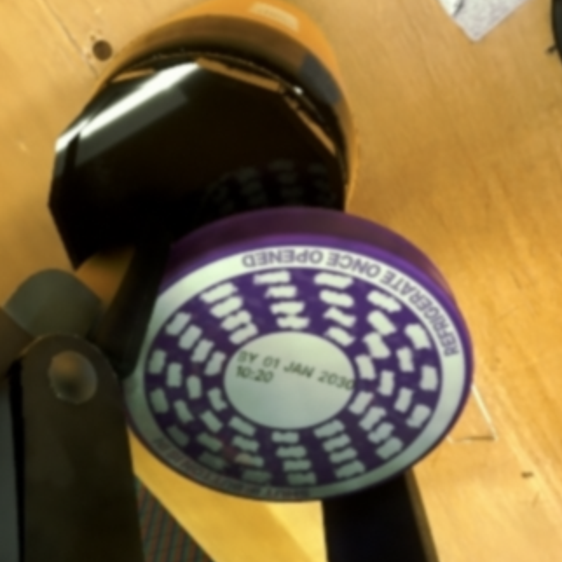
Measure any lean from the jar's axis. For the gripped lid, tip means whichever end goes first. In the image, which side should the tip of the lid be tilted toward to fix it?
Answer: Right

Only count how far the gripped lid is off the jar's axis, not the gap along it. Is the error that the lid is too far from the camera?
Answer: Yes

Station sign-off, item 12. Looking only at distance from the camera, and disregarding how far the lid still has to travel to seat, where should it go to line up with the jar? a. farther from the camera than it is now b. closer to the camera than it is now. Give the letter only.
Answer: b

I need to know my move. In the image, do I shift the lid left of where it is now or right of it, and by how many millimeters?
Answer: Left of it, 23.2 mm

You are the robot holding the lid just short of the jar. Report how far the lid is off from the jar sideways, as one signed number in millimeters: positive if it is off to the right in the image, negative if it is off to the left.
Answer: +23.2 mm
